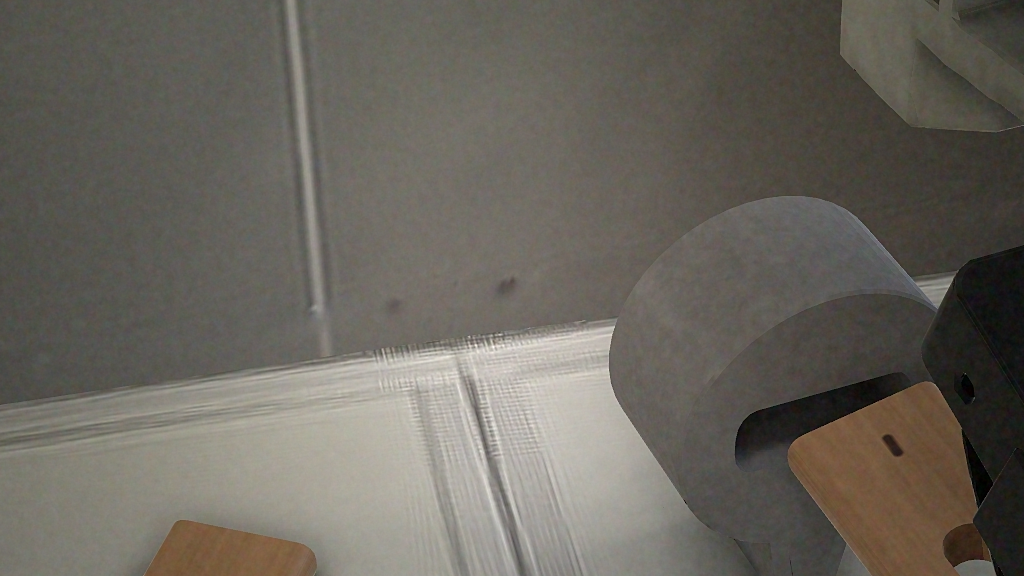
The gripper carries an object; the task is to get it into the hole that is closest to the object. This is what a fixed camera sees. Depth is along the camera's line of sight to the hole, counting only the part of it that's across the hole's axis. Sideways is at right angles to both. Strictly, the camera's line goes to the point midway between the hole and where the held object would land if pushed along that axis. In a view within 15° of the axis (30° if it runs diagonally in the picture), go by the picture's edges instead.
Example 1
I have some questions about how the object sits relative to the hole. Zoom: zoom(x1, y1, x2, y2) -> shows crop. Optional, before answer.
zoom(624, 176, 1024, 576)
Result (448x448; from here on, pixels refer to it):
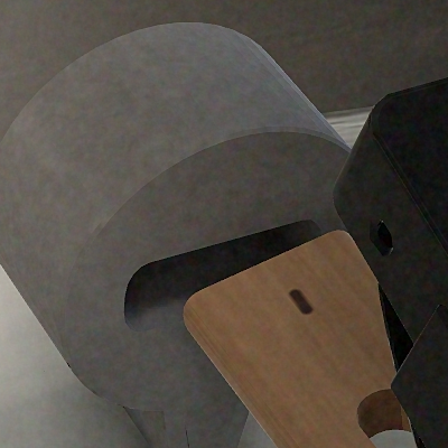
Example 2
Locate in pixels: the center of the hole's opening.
(223, 275)
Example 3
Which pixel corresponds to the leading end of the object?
(268, 281)
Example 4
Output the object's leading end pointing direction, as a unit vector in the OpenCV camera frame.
[-0.37, -0.55, 0.75]
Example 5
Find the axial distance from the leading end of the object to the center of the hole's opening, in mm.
8.7
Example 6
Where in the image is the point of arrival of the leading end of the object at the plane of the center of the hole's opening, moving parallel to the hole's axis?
(240, 245)
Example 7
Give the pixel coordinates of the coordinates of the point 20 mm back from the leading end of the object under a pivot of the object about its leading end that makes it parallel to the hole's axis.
(336, 367)
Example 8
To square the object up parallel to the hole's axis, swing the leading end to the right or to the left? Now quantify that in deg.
0.6° right
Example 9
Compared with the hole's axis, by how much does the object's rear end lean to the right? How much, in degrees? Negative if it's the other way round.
0.6
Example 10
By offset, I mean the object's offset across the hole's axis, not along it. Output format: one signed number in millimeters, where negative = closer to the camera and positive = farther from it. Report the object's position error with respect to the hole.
-3.1
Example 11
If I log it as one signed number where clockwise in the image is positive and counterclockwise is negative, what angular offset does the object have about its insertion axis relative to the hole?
-11.3°
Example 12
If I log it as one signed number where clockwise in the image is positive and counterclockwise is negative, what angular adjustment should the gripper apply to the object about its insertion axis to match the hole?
11.3°
